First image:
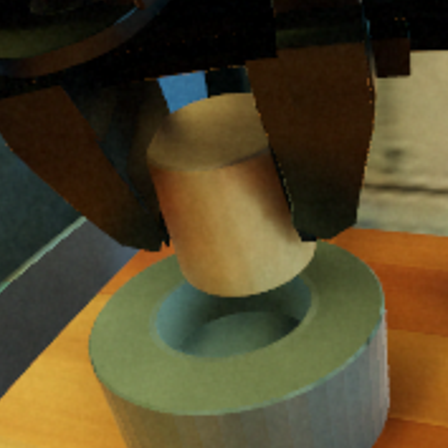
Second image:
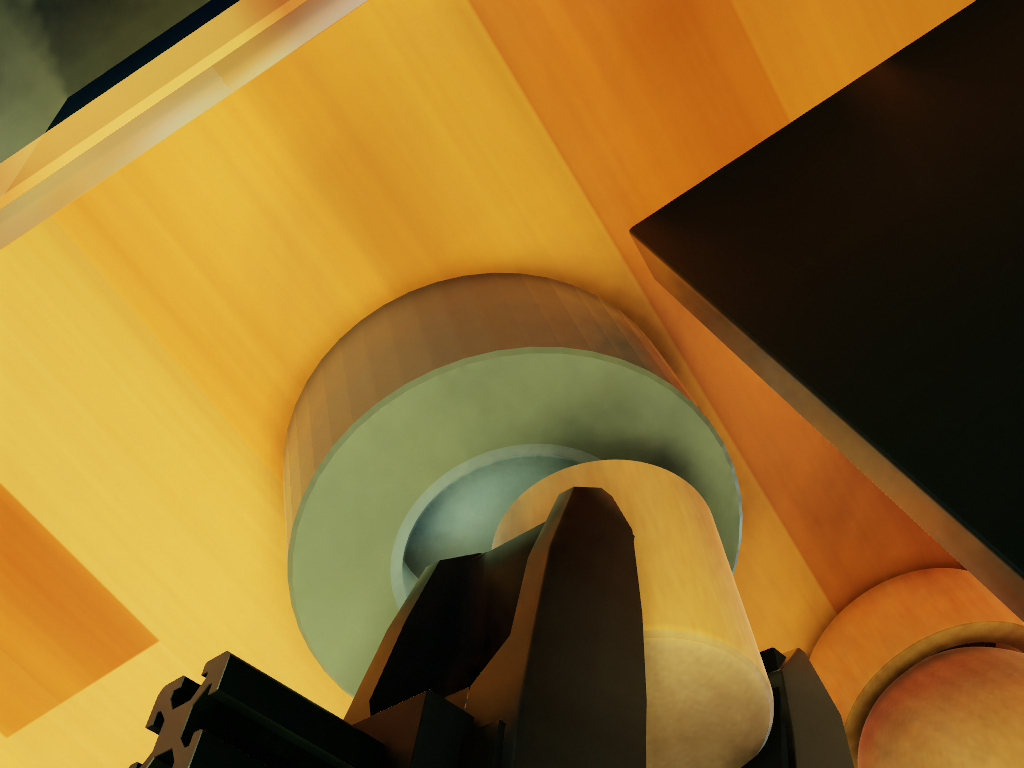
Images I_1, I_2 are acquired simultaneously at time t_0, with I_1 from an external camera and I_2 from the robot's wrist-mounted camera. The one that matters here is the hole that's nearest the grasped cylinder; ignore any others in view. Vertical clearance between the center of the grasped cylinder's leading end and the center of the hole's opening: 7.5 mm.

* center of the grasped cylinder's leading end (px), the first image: [247, 249]
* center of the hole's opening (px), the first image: [232, 306]
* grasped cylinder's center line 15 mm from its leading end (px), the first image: [232, 190]
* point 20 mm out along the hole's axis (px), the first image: [213, 220]
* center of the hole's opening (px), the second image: [523, 561]
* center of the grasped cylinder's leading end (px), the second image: [604, 551]
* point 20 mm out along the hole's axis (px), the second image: [556, 655]
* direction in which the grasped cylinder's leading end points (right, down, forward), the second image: [-0.08, -0.53, 0.84]
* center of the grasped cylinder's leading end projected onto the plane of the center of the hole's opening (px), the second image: [589, 520]
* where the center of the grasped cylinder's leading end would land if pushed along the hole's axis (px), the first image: [253, 279]
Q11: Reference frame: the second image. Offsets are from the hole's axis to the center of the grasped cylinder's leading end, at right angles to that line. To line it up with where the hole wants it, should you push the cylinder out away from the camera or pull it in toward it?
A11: Push out
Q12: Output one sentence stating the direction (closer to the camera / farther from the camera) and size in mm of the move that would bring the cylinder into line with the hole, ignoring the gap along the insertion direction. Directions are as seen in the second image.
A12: Move it 2.0 mm farther from the camera.
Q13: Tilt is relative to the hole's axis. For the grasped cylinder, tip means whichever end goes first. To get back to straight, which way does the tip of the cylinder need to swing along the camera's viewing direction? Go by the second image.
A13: Away from the camera
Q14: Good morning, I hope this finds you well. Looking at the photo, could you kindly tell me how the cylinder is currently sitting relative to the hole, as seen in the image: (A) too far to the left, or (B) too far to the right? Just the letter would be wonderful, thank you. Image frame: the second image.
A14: B
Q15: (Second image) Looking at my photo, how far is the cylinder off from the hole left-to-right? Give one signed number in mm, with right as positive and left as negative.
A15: +10.1 mm
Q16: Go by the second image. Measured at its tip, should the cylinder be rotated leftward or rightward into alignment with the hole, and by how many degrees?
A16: Leftward, 8.3°
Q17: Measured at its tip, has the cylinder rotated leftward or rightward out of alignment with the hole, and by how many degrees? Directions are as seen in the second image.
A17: Rightward, 8.3°
